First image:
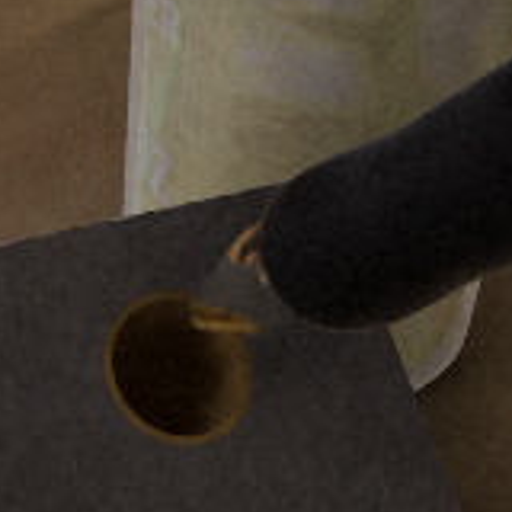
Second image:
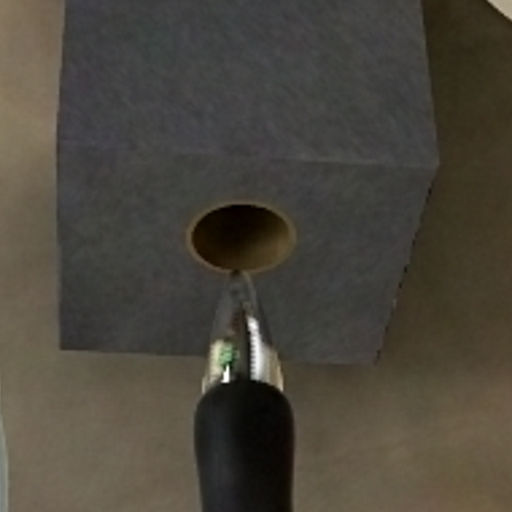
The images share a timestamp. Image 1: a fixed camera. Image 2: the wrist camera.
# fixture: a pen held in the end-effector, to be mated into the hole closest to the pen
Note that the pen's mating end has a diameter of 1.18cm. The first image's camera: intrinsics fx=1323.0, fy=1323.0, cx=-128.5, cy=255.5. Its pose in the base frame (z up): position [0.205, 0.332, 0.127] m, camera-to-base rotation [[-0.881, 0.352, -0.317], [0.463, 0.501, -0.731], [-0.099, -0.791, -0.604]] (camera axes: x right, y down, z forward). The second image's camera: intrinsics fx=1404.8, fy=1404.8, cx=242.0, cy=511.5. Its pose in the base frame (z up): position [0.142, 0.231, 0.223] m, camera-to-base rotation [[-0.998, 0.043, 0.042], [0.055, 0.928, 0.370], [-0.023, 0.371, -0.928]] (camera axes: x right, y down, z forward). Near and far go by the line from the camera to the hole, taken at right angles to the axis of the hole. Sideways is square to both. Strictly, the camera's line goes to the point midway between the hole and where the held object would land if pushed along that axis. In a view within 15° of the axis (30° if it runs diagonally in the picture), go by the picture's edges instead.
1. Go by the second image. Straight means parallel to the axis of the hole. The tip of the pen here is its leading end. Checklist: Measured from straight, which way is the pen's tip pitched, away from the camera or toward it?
The tip is pitched 3° toward the camera.
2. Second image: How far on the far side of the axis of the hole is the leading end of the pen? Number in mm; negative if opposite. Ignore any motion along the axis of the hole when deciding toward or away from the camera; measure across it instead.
-2.8
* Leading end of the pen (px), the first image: [201, 314]
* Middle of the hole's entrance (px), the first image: [178, 366]
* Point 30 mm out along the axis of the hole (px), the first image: [366, 262]
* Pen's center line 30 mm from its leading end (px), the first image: [431, 206]
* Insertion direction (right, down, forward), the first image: [-0.21, 0.31, 0.93]
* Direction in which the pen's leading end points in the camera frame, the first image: [-0.24, 0.26, 0.93]
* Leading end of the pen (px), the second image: [238, 275]
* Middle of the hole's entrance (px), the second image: [241, 238]
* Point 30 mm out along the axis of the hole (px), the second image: [245, 437]
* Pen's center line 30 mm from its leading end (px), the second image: [246, 493]
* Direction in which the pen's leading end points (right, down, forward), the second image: [-0.03, -0.89, 0.45]
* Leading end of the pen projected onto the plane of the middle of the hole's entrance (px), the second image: [237, 223]
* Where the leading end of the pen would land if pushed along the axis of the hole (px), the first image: [161, 339]
